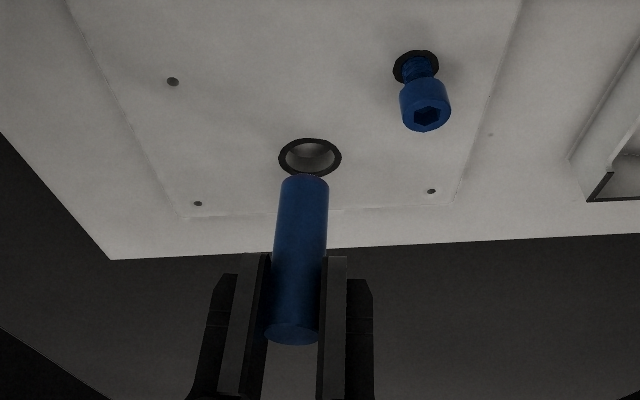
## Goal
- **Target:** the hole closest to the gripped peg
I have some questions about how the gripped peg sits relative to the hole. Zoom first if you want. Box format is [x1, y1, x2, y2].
[150, 50, 490, 390]
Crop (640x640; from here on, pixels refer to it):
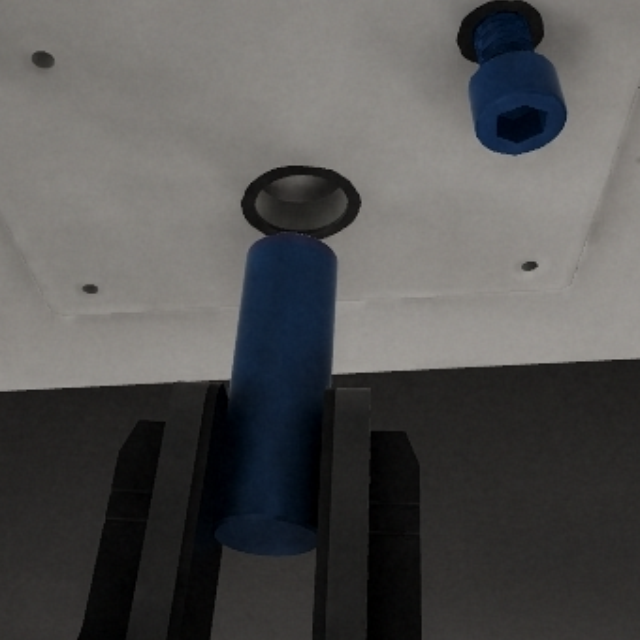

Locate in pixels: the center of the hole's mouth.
[301, 206]

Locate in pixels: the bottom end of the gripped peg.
[292, 259]

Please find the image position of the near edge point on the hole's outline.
[300, 174]

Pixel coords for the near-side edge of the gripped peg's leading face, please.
[291, 230]

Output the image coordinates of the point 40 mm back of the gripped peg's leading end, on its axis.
[272, 474]

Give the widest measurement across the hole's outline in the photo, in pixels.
93 px

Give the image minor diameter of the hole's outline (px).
59 px

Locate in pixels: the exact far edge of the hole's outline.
[302, 234]

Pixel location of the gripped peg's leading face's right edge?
[338, 261]

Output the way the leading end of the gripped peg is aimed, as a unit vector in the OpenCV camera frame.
[0.06, -0.81, 0.58]

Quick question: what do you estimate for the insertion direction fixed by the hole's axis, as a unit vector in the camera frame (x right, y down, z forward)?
[-0.04, -0.82, 0.57]

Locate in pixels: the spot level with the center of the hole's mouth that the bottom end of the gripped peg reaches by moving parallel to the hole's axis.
[290, 200]

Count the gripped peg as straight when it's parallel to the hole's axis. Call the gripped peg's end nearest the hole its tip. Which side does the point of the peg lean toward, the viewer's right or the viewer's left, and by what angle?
The viewer's right, 5°

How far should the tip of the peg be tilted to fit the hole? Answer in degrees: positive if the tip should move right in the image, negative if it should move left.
-5°

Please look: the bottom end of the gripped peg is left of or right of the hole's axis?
Left

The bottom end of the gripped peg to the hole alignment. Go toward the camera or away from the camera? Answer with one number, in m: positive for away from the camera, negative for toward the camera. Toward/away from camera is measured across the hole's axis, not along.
0.002
